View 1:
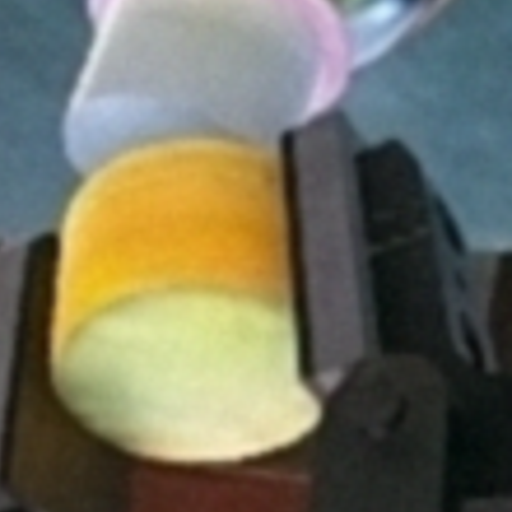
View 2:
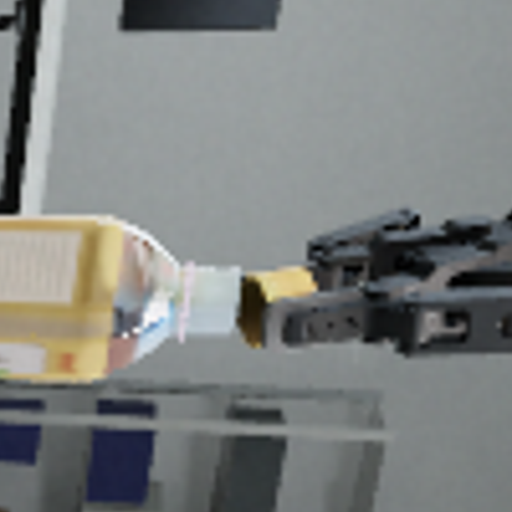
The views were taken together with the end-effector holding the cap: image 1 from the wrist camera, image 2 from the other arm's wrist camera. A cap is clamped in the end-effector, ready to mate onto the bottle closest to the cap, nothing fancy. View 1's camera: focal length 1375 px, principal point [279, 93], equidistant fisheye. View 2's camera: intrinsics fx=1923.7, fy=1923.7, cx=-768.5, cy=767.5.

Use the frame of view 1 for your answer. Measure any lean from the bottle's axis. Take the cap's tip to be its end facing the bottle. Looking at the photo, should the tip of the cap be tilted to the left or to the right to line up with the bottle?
To the right.

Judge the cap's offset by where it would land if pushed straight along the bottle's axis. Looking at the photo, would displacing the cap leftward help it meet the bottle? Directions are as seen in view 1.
Yes

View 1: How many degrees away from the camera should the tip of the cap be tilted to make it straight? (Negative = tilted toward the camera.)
-18°

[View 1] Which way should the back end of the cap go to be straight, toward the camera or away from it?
Away from the camera, by 18°.
